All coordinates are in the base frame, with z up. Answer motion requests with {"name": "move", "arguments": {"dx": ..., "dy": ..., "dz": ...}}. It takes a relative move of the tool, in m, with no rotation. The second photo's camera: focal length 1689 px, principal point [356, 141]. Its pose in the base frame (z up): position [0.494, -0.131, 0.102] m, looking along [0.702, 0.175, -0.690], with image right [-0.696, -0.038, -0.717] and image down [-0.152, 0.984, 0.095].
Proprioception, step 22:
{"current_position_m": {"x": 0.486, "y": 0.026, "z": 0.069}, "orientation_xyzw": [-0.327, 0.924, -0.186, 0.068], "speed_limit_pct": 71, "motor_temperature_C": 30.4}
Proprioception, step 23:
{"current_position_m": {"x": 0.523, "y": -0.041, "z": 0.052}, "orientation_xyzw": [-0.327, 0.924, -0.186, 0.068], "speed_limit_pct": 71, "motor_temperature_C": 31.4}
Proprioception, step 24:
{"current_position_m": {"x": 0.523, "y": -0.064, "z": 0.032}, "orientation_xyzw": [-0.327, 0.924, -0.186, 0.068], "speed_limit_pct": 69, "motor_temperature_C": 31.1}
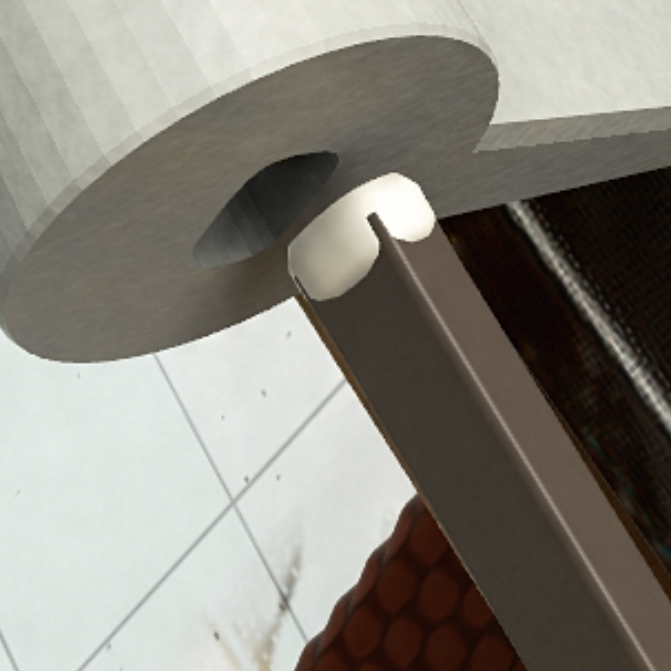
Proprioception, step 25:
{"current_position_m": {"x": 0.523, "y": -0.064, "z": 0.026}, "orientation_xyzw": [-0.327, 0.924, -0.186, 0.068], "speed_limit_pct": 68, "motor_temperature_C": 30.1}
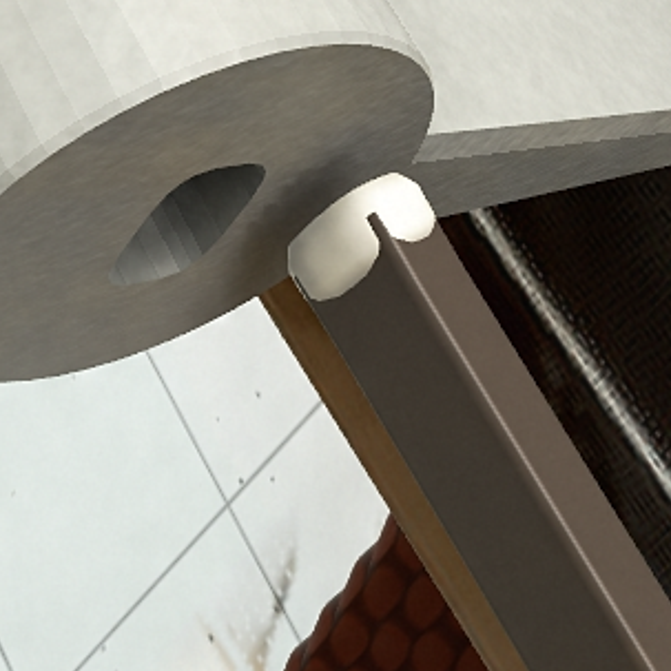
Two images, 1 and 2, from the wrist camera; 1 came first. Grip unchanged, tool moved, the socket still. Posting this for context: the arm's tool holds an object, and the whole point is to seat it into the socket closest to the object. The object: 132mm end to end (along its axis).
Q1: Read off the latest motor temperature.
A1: 30.1 C
